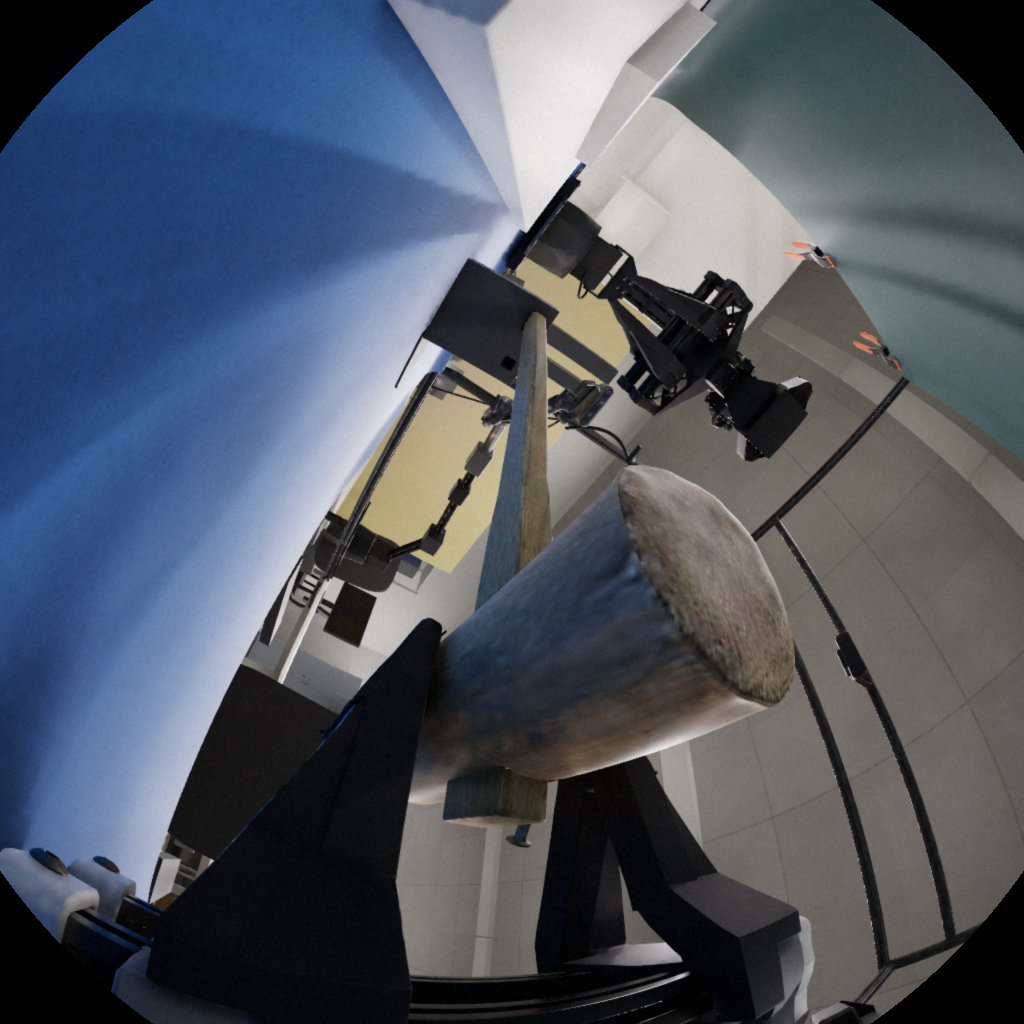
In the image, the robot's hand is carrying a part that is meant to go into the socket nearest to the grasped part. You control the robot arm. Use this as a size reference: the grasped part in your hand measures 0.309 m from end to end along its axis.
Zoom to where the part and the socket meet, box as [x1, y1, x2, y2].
[480, 280, 580, 380]
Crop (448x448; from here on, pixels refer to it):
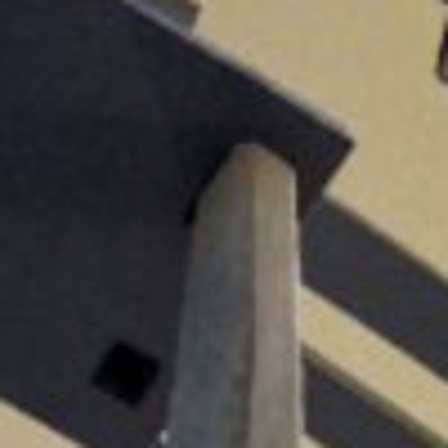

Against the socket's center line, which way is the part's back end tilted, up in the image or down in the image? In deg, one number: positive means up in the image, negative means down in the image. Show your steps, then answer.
Leading end at (246,192)
50 mm back along its center line: (238,292)
If it were straight, that would be at (255,240)
The difference has a component of 53.4 px down in the image
At about 6.79 px/mm, that's 53.4 / 6.79 = 7.9 mm
Its back end leans asin(7.9 / 50) = 9° that way, so its leading end points up in the image
So: -9

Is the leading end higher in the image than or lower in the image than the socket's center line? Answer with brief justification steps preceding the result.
Leading end at (246,192), socket at (235,206)
Gap along the axis ≈ 4.0 mm
Pushed straight in, it lands at (246,189)
Its miss has a component of 17.2 px up in the image
Scale that way ≈ 5.75 px/mm
Offset = 17.2 / 5.75 = 3.0 mm
So: higher

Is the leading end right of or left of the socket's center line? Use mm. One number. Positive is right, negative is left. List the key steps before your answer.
Leading end at (246,192), socket at (235,206)
Gap along the axis ≈ 4.0 mm
Pushed straight in, it lands at (246,189)
Its miss has a component of 10.4 px right
Scale that way ≈ 5.99 px/mm
Offset = 10.4 / 5.99 = 1.7 mm
So: +1.7
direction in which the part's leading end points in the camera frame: [0.07, -0.67, 0.74]
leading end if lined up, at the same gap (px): (235,209)
